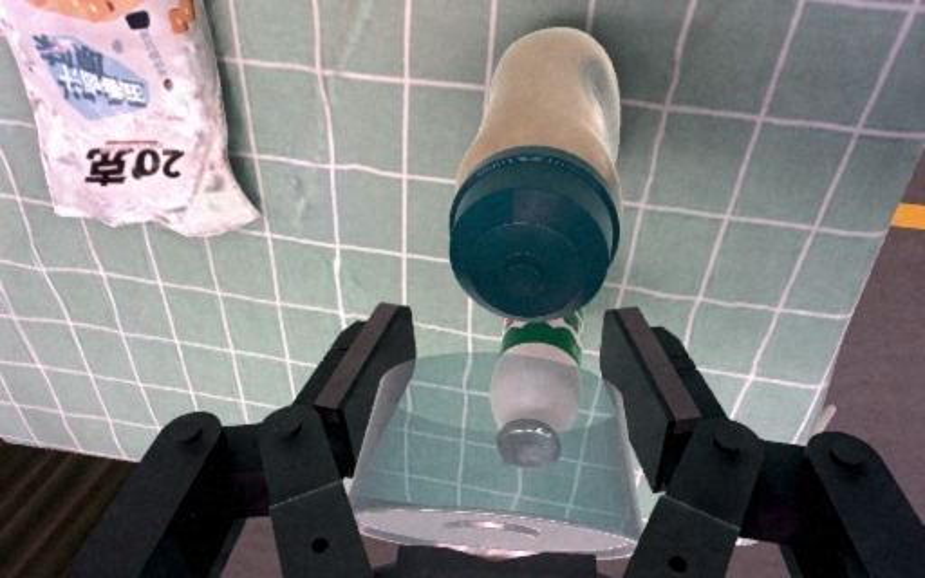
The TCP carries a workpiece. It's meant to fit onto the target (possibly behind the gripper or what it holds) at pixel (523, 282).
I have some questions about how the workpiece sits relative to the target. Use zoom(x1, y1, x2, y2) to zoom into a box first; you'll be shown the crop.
zoom(250, 138, 690, 578)
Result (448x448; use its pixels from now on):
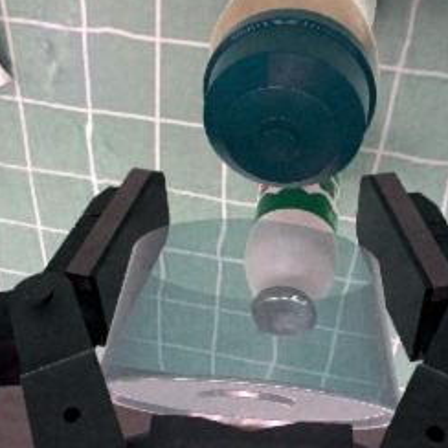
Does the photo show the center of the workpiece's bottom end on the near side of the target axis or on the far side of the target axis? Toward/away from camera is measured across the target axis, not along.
near side
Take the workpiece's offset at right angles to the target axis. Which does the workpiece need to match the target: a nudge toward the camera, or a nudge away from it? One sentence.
It needs a nudge away from the camera.
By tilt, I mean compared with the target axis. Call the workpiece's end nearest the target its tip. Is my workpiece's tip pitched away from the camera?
No.
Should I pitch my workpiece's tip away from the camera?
Yes.
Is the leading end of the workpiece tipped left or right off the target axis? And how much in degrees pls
left, 7°
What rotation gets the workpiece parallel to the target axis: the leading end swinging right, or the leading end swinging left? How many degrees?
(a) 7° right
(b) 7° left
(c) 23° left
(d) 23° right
a
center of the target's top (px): (278, 147)
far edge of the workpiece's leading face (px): (242, 299)
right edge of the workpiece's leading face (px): (377, 276)
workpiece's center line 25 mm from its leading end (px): (245, 401)
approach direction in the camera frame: [0.18, -0.58, 0.79]
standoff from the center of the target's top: 43 mm
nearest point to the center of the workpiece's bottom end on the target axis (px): (255, 272)
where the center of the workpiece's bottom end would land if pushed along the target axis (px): (277, 141)
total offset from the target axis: 2 mm
